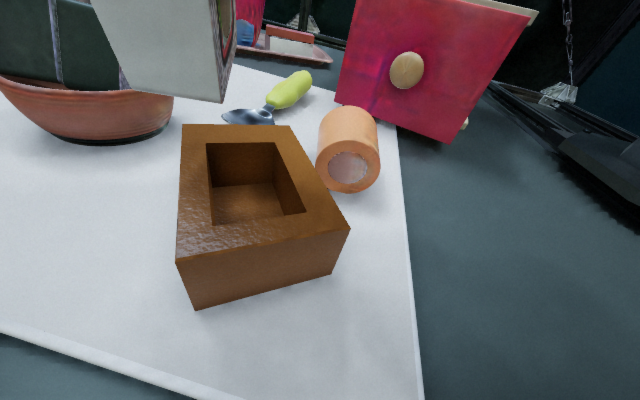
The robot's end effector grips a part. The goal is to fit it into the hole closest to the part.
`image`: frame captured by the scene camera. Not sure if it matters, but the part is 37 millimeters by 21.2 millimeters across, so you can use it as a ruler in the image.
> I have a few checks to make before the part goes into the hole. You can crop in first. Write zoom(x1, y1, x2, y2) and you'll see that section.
zoom(50, 0, 410, 360)
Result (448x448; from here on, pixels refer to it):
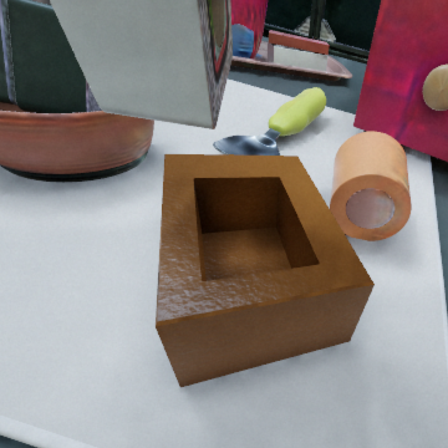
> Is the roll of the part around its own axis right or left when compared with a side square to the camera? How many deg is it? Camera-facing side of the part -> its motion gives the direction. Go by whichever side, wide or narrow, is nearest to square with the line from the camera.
left, 17 deg
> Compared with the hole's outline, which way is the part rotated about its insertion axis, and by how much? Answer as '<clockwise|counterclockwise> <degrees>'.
clockwise 14
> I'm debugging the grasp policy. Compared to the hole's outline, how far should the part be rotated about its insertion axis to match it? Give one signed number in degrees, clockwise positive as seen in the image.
-14°
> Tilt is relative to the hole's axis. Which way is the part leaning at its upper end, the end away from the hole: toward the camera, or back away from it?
Toward the camera
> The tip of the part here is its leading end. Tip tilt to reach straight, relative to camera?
15° toward the camera.
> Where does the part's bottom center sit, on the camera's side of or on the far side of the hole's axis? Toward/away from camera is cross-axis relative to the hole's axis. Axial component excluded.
far side
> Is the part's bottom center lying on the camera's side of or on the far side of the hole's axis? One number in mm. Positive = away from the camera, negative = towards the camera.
21.0
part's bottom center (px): (179, 81)
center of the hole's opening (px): (249, 216)
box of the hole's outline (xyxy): [193, 176, 320, 281]
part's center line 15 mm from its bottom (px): (164, 7)
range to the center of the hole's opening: 8.3 cm
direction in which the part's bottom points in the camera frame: [-0.24, 0.53, 0.81]
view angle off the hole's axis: 53 deg
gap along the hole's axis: 26.6 mm
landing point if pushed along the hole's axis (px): (194, 177)
